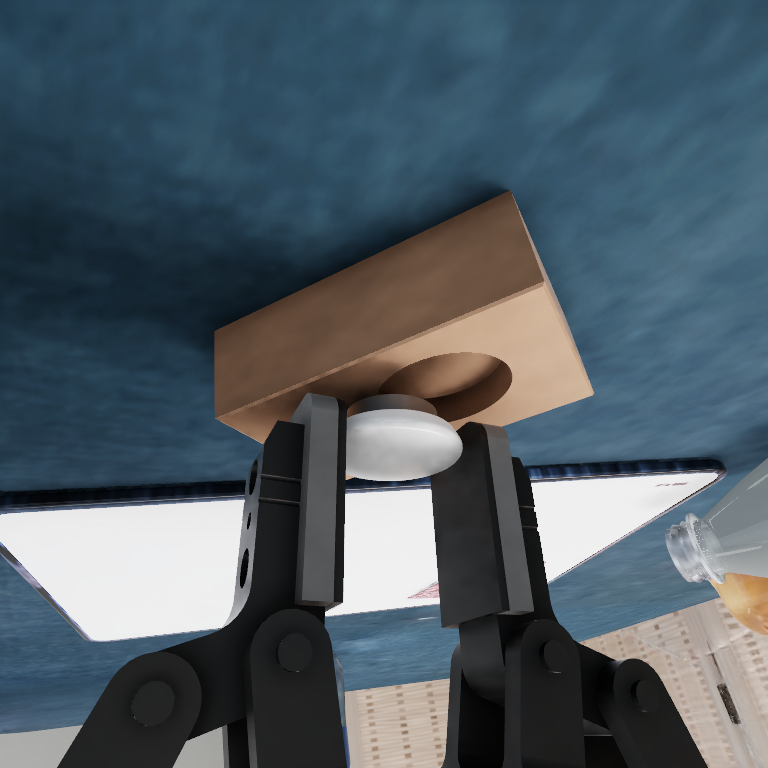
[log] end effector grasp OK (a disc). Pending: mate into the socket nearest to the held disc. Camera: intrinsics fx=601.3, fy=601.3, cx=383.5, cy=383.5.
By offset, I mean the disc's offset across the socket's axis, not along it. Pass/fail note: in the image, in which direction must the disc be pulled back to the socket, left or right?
Right
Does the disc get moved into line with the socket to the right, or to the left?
right
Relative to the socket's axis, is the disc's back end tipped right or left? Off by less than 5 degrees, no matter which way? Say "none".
left
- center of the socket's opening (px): (444, 392)
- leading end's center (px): (391, 416)
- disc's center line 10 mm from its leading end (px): (392, 460)
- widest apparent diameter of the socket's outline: 139 px
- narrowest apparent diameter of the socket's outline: 67 px
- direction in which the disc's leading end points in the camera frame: [-0.02, -0.87, 0.50]
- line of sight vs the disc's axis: 63 degrees
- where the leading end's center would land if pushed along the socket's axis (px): (388, 399)
